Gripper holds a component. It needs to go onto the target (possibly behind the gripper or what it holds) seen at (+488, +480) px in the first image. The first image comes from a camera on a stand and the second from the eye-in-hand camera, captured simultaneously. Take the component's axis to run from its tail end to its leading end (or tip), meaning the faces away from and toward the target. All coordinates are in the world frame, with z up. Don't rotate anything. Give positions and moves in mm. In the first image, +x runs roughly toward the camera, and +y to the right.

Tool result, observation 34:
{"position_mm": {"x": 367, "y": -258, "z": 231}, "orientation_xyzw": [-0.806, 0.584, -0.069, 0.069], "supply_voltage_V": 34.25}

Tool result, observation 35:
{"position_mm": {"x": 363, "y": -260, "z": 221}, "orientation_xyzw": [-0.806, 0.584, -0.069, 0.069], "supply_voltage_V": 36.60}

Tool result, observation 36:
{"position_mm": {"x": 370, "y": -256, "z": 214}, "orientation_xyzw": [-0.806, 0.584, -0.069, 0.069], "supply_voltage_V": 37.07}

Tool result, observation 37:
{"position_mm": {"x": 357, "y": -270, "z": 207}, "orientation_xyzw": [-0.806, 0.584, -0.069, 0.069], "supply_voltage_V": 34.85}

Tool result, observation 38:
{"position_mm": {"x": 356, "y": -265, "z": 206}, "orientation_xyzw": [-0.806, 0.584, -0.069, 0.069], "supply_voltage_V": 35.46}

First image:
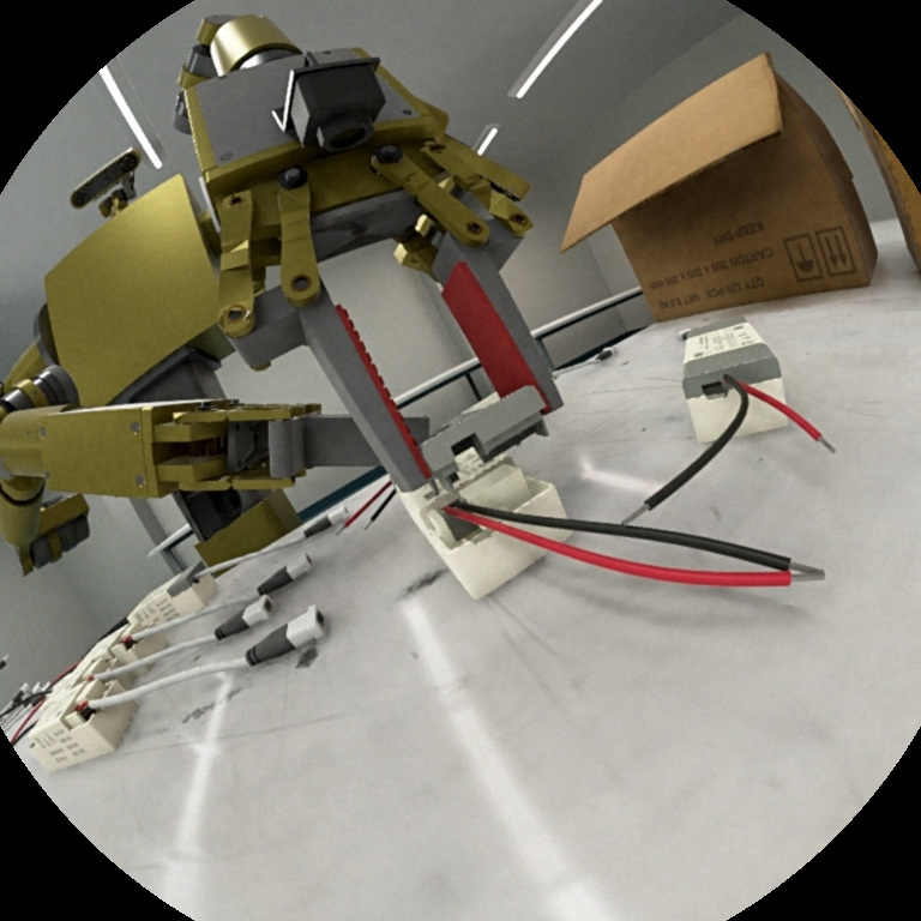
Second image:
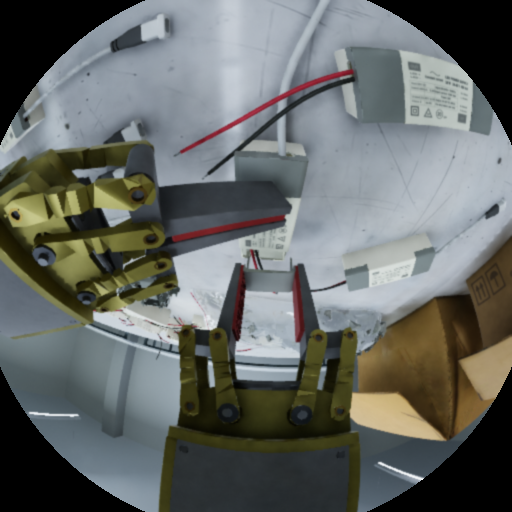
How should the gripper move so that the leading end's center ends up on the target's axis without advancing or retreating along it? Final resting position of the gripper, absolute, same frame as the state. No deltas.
{"x": 347, "y": -267, "z": 206}

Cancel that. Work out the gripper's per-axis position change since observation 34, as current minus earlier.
{"x": -11, "y": -7, "z": -25}

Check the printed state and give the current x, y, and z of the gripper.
{"x": 356, "y": -265, "z": 206}
